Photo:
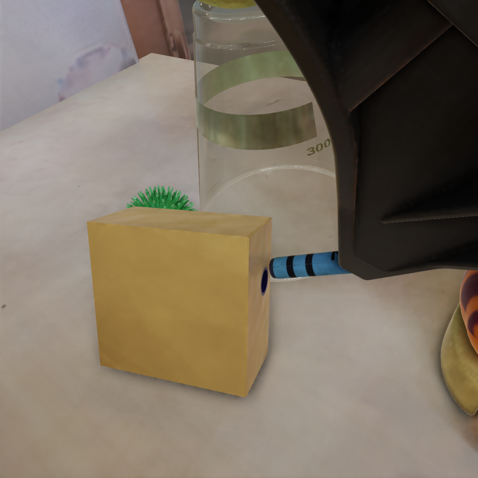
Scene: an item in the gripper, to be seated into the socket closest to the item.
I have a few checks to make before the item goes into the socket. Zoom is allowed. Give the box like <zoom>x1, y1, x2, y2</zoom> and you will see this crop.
<zoom>230, 200, 340, 310</zoom>
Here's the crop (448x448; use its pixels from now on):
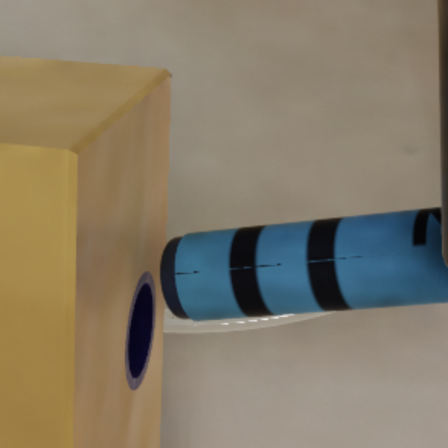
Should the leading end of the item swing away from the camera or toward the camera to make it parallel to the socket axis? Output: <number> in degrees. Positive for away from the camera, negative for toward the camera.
-14
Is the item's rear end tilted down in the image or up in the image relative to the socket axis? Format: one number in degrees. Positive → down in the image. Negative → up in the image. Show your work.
Leading end at [175, 278]
20 mm back along its center line: [392, 259]
If it were straight, that would be at [403, 305]
The difference has a component of 42.8 px up in the image
At about 11.83 px/mm, that's 42.8 / 11.83 = 3.6 mm
Its rear end leans asin(3.6 / 20) = 10° that way, so its leading end points down in the image
=> -10
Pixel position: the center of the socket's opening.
[140, 330]
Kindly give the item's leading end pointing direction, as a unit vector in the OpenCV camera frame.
[-0.86, 0.12, 0.50]
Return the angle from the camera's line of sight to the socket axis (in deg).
77°
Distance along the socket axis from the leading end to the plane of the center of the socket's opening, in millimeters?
3.1 mm
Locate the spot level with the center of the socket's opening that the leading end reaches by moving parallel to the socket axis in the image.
[142, 274]
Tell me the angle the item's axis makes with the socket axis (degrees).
17°
